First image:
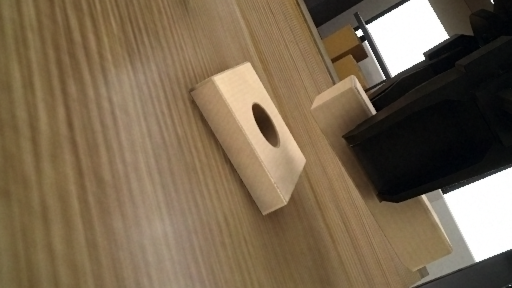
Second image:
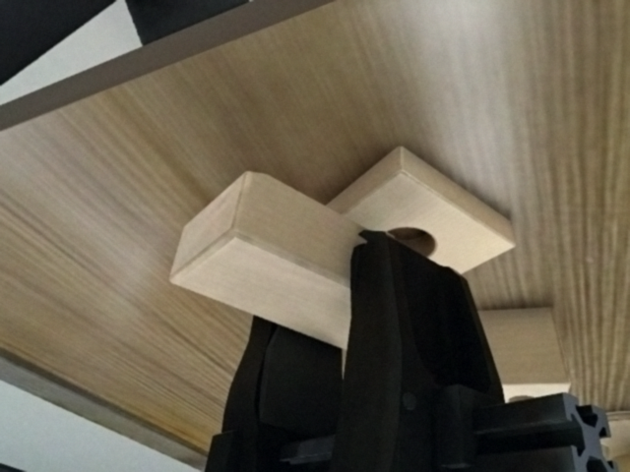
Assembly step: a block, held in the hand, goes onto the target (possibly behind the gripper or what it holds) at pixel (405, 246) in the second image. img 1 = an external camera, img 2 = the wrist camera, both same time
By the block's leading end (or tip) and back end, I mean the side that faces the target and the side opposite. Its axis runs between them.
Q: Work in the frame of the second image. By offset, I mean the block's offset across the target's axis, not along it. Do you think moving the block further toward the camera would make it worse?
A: Yes
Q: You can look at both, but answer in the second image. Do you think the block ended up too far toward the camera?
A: Yes
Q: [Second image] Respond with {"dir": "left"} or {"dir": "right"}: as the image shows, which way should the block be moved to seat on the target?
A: {"dir": "right"}
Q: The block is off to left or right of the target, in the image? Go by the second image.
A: Left
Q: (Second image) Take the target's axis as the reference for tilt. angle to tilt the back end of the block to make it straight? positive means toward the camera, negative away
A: +5°
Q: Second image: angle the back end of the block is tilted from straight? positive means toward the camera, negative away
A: -5°
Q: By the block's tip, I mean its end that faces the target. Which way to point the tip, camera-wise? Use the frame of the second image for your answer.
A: Away from the camera.
